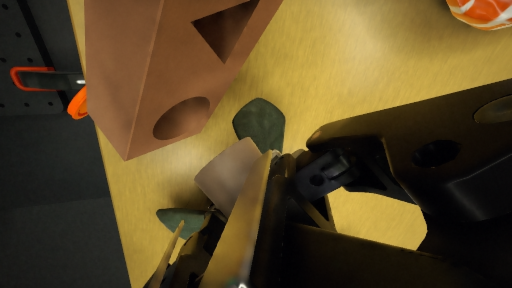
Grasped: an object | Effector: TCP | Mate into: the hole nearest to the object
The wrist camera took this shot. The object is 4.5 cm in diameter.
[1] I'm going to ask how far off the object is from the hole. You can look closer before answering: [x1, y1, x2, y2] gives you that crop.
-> [100, 40, 290, 230]
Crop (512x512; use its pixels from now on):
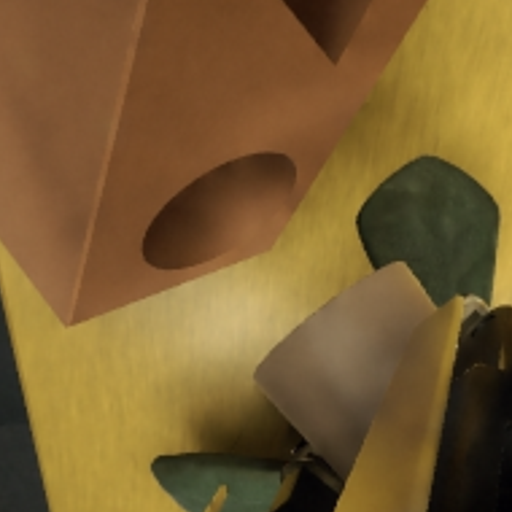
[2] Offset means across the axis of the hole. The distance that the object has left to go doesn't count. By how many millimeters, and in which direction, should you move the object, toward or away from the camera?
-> 9.2 mm away from the camera
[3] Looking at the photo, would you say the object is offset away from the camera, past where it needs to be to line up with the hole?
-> No
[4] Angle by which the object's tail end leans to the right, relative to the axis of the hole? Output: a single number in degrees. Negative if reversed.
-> -1
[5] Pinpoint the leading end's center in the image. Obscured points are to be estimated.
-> (332, 320)
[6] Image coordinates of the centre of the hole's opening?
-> (226, 214)
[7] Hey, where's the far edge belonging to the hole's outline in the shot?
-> (247, 238)
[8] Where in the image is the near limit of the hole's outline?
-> (195, 179)
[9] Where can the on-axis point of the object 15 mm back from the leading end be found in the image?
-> (371, 368)
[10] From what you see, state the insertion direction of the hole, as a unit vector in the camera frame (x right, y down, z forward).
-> [-0.65, -0.76, 0.09]
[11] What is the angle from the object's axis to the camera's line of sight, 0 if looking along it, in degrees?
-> 81
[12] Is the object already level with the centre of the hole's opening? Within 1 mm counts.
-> No
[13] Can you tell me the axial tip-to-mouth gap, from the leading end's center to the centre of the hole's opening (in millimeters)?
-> 42.1
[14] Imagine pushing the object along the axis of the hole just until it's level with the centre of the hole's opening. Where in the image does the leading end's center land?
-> (228, 193)
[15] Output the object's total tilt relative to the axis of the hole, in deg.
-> 1
